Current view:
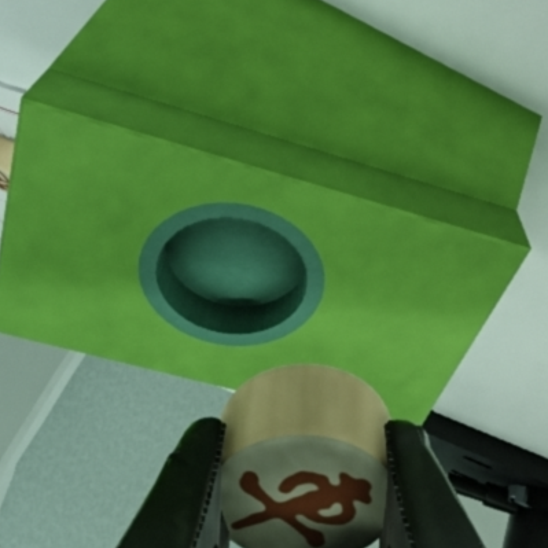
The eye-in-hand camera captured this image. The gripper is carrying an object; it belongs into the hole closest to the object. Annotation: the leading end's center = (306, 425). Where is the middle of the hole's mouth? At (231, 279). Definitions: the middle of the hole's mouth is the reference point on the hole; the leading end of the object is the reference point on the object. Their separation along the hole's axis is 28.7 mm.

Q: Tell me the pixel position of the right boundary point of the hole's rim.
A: (307, 287)
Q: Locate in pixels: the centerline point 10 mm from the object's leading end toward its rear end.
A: (303, 487)
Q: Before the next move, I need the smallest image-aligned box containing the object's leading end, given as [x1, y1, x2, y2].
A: [220, 359, 391, 484]
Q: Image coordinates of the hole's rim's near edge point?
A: (237, 218)
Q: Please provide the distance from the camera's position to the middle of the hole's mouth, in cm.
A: 12.7 cm
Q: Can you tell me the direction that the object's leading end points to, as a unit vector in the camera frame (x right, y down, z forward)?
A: [0.00, -0.42, 0.91]
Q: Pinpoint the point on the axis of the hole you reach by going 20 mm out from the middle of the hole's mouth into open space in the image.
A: (213, 366)
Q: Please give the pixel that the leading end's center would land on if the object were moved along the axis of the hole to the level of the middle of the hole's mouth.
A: (312, 288)
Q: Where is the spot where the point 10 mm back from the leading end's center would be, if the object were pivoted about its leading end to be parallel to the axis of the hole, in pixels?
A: (302, 490)
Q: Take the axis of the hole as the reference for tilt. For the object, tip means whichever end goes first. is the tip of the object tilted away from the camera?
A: yes
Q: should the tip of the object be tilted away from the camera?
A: no
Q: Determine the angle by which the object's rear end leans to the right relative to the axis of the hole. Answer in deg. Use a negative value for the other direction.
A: 0
